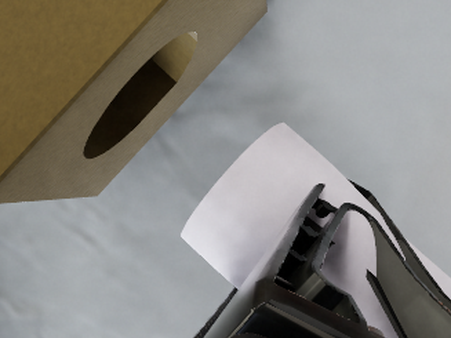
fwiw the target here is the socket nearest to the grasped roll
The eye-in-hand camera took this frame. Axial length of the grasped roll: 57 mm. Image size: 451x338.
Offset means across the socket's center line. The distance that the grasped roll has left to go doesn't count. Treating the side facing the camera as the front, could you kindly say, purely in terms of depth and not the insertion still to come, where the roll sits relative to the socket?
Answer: Behind it
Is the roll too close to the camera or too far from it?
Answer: Too far
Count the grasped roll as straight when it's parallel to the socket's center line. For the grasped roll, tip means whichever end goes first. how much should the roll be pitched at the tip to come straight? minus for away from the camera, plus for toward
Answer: +5°
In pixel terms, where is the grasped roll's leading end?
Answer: (233, 180)
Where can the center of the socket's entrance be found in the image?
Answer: (141, 96)
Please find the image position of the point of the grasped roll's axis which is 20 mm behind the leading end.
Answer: (297, 239)
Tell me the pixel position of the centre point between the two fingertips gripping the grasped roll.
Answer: (306, 235)
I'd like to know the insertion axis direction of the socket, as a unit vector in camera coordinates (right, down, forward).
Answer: [-0.74, -0.68, 0.00]
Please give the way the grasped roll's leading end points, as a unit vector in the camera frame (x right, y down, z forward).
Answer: [-0.74, -0.67, 0.08]
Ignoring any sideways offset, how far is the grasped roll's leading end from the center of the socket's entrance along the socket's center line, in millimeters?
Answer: 28 mm
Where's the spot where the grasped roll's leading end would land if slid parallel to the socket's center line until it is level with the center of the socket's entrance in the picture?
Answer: (144, 98)
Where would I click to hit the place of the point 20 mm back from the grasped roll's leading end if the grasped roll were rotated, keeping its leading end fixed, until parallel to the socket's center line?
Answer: (297, 239)
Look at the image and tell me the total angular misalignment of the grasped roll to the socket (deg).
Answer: 5
